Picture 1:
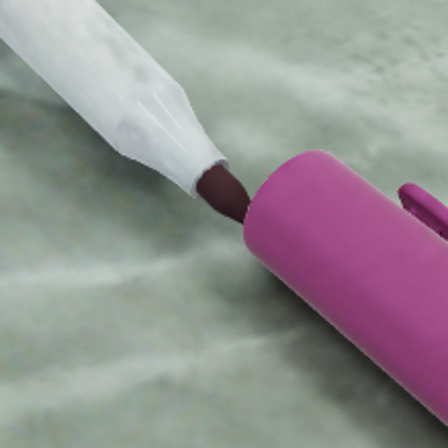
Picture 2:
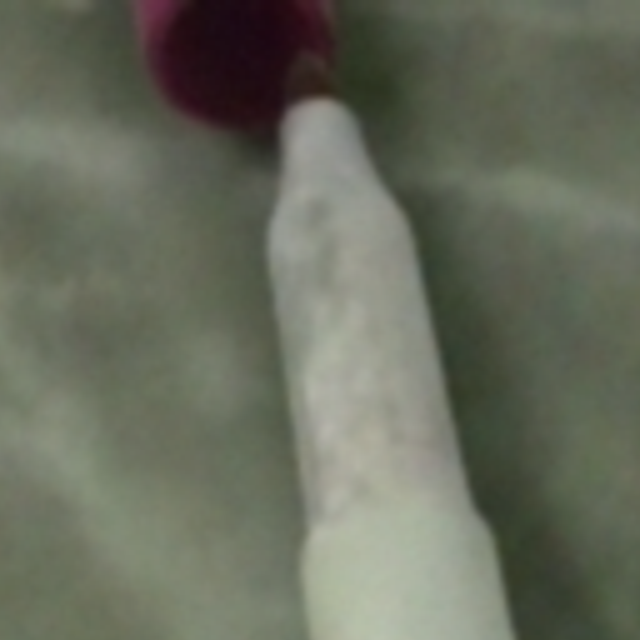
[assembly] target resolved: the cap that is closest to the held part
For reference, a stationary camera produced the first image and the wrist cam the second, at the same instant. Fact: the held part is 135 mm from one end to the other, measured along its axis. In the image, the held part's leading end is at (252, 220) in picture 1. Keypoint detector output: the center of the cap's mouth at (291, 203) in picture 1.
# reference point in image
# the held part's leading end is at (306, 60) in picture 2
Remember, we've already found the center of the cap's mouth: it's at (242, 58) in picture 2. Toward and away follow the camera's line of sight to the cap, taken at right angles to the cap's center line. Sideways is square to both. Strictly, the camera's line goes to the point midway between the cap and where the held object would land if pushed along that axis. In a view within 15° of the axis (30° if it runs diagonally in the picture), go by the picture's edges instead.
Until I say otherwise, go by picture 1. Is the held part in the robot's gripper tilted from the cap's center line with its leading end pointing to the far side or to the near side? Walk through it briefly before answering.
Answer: Leading end at (252, 220)
20 mm back along its center line: (107, 78)
If it were straight, that would be at (109, 100)
The difference has a component of 17.8 px to the near side
At about 7.03 px/mm, that's 17.8 / 7.03 = 2.5 mm
Its back end leans asin(2.5 / 20) = 7° that way, so its leading end points to the far side
=> Far side

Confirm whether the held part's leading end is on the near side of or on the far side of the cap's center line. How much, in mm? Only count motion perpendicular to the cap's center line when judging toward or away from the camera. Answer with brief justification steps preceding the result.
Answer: Picture 1: leading end at (252, 220), cap at (291, 203)
Picture 2: leading end at (306, 60), cap at (242, 58)
Let g be the gap along the axis, d the offset away from picture 1's camera, and s the offset downward in picture 1
s ≈ 3.2 mm
In picture 1 it looks 1.6 mm out along the axis: 0.84 g - 0.55 d + 0.01 s = 1.6
In picture 2 it looks 0.5 mm out along the axis: 0.72 g + 0.64 d + 0.27 s = 0.5
Solving: g = 0.9 mm, d = -1.5 mm
=> Near side, 1.5 mm
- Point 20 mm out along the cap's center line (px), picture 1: (146, 85)
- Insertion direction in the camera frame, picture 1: [0.62, 0.54, -0.56]
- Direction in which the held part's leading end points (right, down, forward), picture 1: [0.62, 0.64, -0.45]
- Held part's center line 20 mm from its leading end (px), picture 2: (355, 331)
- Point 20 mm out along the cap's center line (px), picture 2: (302, 366)
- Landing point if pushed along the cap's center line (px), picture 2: (303, 47)
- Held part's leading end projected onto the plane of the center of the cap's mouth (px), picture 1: (259, 226)
